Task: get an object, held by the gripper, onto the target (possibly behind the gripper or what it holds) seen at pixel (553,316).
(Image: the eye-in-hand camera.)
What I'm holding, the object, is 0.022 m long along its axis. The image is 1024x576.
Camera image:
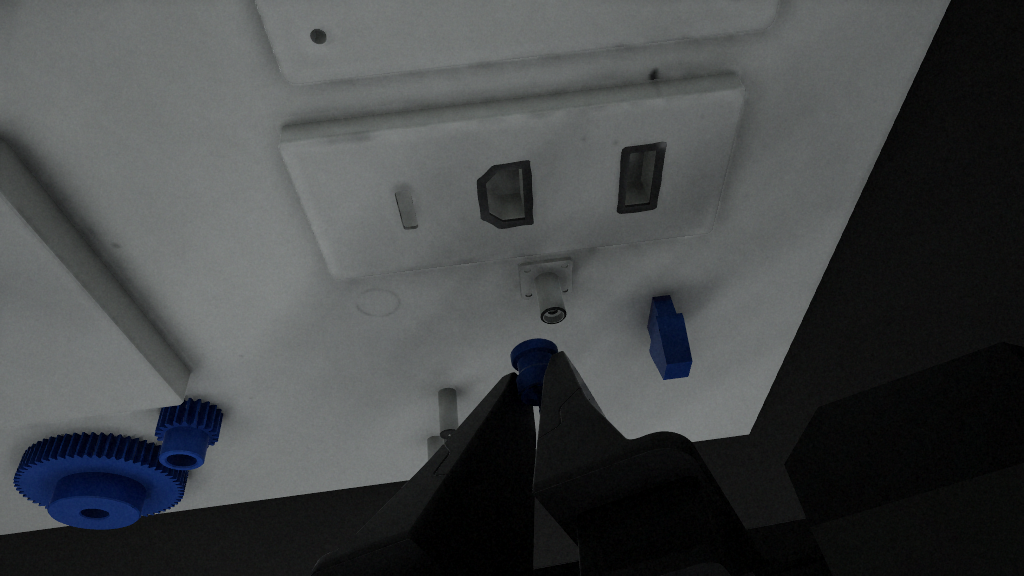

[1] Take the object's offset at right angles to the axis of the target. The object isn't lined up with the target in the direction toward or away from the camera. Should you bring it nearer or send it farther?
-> Farther
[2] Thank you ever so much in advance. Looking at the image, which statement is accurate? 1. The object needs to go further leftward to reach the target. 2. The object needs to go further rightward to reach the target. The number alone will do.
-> 2
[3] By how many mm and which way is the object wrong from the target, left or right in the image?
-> 8.0 mm left
